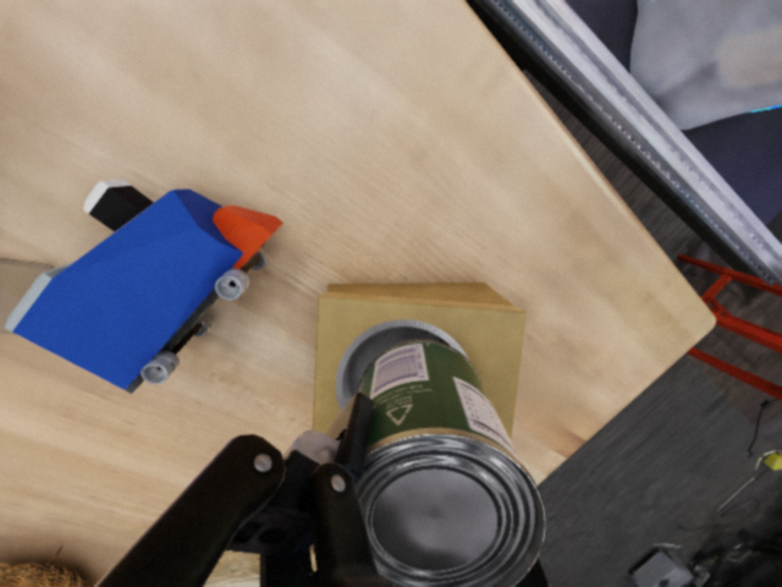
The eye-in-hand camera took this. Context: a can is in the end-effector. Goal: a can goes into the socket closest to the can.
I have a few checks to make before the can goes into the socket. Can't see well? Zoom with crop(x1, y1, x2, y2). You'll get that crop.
crop(210, 230, 540, 560)
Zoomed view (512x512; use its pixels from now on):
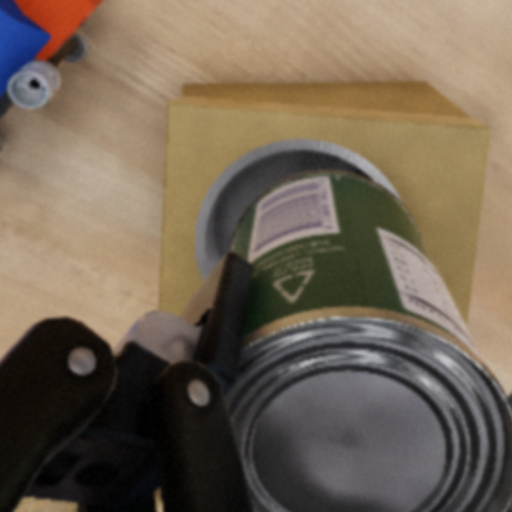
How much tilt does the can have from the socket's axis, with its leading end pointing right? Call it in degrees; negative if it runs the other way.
-1.5
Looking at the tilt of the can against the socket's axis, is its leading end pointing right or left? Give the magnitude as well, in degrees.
Left, 1.5°
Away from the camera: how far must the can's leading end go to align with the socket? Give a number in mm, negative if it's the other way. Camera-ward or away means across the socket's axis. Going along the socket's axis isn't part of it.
-3
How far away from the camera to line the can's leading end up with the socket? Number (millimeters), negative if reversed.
-3
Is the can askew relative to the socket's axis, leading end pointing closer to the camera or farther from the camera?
Closer
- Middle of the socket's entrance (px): [301, 245]
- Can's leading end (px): [325, 260]
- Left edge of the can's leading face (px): [229, 261]
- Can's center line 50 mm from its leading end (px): [337, 368]
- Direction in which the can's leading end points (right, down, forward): [0.03, -0.22, 0.98]
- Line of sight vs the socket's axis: 23.0°
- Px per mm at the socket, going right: 2.8
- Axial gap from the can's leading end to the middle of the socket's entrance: 5 mm
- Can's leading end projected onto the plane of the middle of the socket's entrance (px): [325, 254]
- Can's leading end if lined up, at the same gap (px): [301, 251]
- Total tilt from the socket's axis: 6.3°
